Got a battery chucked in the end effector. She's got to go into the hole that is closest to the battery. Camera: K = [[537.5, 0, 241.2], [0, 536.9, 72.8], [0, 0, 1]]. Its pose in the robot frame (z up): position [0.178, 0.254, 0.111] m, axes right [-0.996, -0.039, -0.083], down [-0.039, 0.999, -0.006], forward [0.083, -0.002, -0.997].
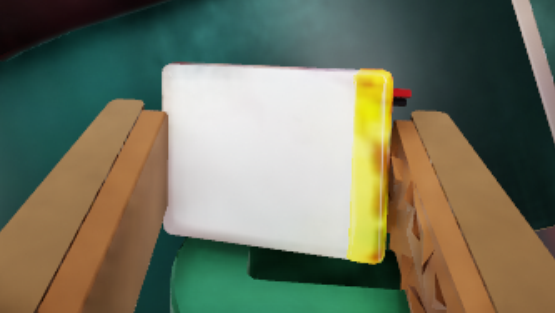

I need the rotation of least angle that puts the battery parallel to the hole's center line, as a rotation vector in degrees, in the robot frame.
[-12, 0, 0]

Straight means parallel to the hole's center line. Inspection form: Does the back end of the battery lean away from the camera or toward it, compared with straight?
The back end leans 12° away from the camera.

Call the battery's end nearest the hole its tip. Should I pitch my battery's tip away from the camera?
Yes.

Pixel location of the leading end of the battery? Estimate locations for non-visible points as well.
(269, 245)

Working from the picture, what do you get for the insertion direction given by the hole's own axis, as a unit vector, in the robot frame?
[0.00, 0.96, -0.27]

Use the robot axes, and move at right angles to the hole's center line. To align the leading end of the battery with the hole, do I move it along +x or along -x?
-x

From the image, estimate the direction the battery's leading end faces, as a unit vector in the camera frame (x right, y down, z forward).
[-0.03, 1.00, 0.06]

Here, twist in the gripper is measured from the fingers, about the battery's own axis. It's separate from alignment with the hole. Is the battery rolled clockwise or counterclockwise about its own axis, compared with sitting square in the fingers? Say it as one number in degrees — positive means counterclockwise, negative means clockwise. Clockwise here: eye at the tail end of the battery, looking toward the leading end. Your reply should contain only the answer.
-12

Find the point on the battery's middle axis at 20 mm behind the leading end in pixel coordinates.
(275, 83)

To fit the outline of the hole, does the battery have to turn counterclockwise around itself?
Yes

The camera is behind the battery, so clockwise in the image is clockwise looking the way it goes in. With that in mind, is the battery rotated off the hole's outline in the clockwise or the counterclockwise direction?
It's rotated off in the clockwise direction.

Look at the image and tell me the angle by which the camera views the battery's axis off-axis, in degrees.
69°

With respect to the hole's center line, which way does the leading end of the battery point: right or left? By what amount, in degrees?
Right, 1°

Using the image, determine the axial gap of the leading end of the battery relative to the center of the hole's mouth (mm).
2.4 mm

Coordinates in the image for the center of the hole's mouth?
(370, 268)
